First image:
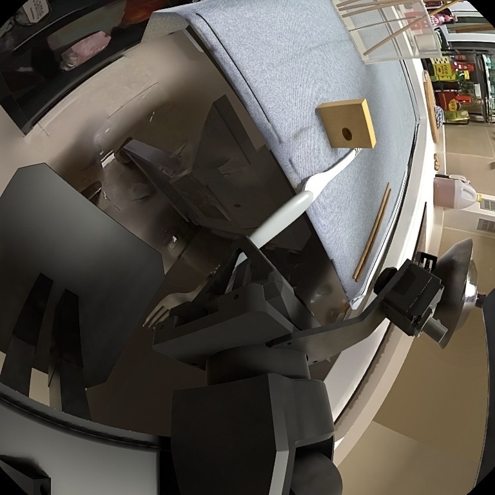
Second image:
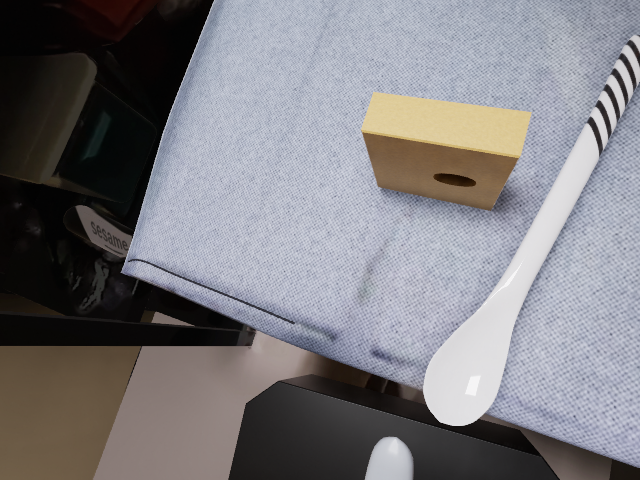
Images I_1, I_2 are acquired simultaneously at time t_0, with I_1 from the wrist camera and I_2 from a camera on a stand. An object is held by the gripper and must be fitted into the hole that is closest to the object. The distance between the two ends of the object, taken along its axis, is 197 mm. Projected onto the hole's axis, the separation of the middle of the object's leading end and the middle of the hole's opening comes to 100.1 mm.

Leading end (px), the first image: [312, 192]
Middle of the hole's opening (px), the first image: [347, 134]
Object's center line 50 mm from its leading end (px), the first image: [268, 230]
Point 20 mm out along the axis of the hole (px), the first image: [341, 142]
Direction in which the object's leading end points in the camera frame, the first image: [0.76, -0.65, -0.06]
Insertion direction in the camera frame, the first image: [0.58, -0.75, 0.31]
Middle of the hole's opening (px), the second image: [454, 180]
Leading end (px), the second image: [396, 437]
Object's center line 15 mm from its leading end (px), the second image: [390, 473]
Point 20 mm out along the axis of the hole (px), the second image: [441, 225]
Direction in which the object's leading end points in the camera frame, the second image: [0.10, -0.97, -0.21]
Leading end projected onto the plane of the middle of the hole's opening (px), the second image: [466, 180]
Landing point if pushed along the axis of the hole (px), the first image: [349, 137]
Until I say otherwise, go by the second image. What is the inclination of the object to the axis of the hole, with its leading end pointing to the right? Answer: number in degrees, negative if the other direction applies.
-5
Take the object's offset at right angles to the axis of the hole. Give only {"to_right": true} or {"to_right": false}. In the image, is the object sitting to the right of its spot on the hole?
{"to_right": true}
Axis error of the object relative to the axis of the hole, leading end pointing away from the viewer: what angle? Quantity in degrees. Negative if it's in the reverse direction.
-24
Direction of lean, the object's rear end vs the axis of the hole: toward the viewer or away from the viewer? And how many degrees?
Away, 24°
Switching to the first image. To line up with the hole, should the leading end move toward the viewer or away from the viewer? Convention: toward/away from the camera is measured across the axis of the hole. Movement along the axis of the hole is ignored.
Toward
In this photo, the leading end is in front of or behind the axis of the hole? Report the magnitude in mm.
Behind, 2 mm
